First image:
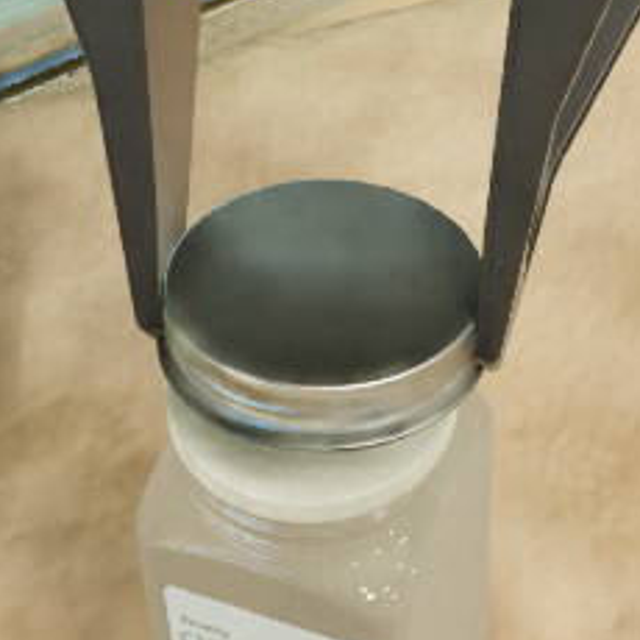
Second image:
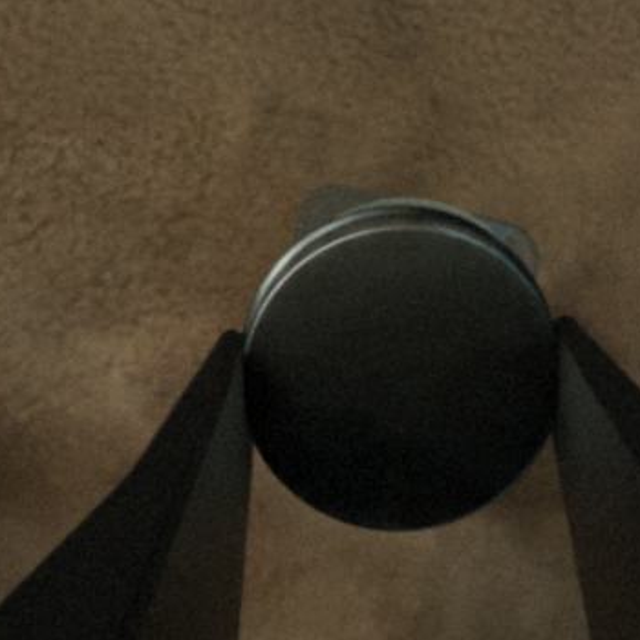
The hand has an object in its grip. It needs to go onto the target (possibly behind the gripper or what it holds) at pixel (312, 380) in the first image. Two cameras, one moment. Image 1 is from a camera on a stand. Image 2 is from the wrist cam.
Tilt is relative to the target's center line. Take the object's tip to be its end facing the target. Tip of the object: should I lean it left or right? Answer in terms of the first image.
Right.
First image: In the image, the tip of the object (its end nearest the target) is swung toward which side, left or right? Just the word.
left
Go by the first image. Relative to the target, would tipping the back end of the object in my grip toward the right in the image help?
No
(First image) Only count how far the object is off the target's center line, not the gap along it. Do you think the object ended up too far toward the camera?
No
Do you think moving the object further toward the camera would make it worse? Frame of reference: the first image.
No
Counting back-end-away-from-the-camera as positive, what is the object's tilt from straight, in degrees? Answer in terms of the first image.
11.5 degrees
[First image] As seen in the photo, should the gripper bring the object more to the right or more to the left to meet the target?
It should bring it more to the left.
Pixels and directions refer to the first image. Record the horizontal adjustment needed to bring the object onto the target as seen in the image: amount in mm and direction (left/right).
2 mm left
